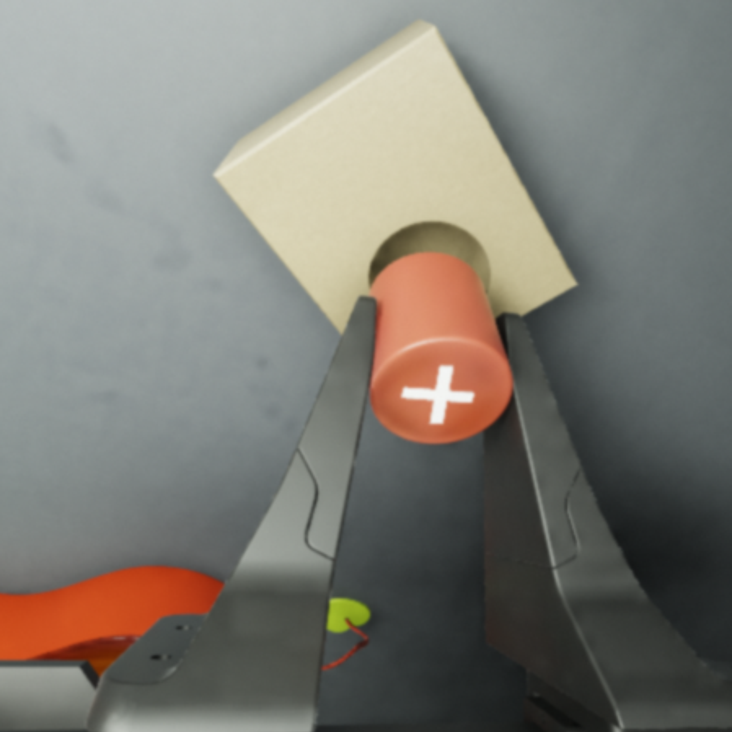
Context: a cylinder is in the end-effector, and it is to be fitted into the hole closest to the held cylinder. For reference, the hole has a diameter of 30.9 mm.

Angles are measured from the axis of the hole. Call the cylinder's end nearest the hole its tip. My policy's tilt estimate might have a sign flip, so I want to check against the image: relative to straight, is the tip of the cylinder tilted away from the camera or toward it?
The tip is tilted toward the camera.
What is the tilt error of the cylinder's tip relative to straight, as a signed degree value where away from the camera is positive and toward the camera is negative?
-7°
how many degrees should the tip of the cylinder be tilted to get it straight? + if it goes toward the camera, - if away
-7°
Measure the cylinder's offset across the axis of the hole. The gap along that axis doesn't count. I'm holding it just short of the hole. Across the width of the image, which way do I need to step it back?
To the right.
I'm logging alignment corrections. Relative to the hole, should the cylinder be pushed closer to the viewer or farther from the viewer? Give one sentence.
It should be pushed closer to the viewer.
